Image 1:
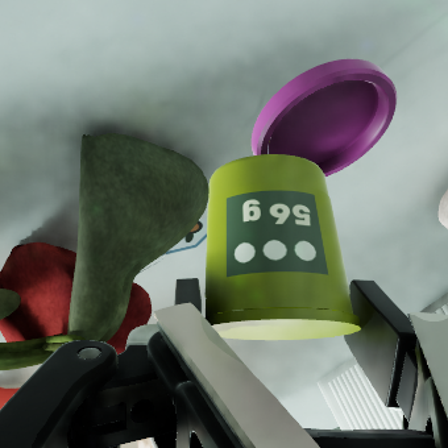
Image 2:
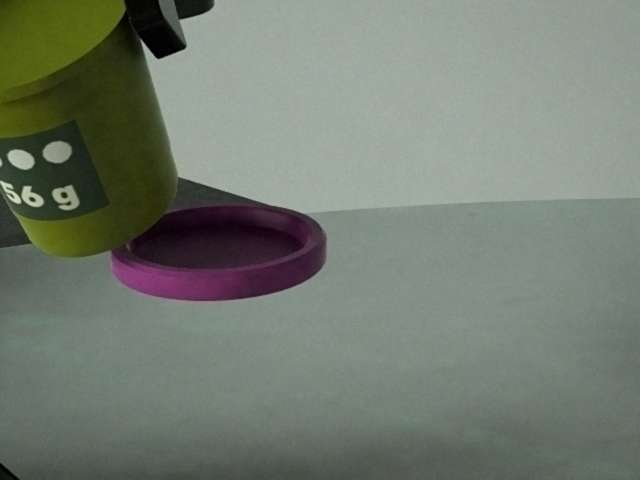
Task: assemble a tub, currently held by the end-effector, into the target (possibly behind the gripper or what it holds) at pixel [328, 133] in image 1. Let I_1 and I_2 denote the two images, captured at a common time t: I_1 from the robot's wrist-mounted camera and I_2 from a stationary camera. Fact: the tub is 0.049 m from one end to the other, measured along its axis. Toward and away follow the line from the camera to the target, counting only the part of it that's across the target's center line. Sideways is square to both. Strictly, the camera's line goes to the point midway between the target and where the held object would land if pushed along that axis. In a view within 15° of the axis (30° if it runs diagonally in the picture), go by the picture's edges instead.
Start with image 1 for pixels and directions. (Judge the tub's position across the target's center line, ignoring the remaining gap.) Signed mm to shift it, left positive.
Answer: -24 mm

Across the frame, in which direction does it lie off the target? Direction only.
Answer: left

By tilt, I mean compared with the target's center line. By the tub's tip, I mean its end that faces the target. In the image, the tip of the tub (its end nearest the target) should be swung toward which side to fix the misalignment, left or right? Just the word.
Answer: left

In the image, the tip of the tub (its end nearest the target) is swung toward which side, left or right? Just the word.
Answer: right

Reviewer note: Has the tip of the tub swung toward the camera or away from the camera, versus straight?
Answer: The tip has swung 8° toward the camera.
